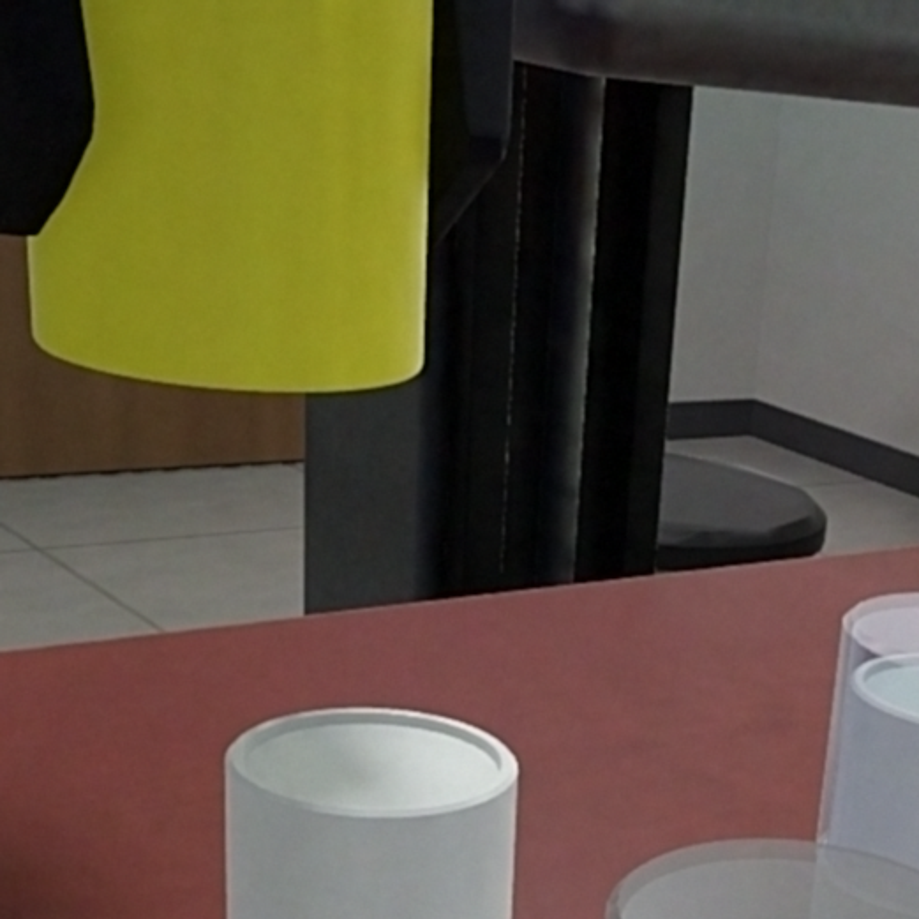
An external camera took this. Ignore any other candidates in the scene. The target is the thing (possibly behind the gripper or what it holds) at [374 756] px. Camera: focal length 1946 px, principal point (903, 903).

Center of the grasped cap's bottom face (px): (233, 350)
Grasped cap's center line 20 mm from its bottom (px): (229, 33)
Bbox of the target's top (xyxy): [225, 707, 516, 811]
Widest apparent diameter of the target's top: 291 px
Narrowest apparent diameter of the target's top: 104 px
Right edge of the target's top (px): (518, 759)
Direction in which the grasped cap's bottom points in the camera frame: [-0.13, 0.90, 0.42]
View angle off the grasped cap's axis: 79°
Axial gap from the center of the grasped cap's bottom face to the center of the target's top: 32.0 mm
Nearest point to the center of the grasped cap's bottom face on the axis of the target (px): (380, 345)
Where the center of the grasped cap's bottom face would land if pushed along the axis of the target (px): (239, 783)
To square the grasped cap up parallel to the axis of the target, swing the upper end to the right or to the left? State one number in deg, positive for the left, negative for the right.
0
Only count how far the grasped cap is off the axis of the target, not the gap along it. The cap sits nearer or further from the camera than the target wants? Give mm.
Nearer, 6.3 mm.
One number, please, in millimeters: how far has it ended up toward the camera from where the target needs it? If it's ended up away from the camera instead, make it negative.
+6.3 mm
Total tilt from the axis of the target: 0°
